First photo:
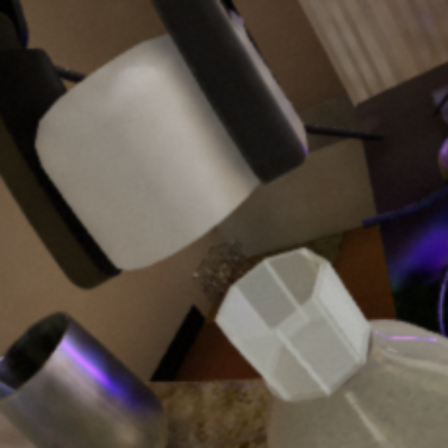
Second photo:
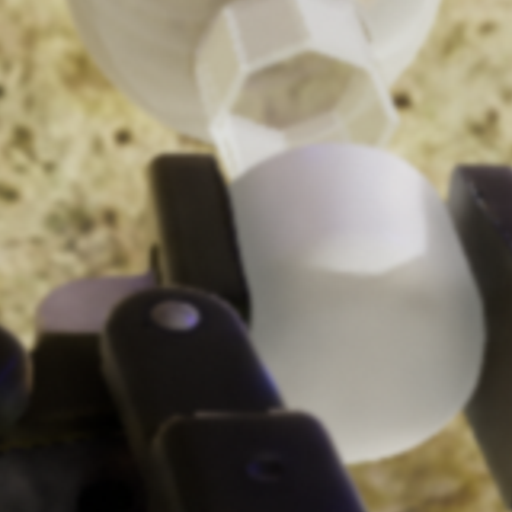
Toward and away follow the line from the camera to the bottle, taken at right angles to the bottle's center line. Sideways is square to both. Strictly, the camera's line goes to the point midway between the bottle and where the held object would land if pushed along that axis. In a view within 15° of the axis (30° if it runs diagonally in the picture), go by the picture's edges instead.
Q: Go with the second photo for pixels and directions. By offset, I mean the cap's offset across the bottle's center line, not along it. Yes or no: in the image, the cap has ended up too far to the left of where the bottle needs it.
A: Yes
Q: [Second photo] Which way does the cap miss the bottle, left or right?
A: left
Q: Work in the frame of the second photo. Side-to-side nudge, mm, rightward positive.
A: 2.4 mm
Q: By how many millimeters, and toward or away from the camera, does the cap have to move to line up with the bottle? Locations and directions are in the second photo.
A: 4.1 mm toward the camera.
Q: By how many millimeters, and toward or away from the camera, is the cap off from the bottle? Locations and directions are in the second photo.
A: 4.1 mm away from the camera.
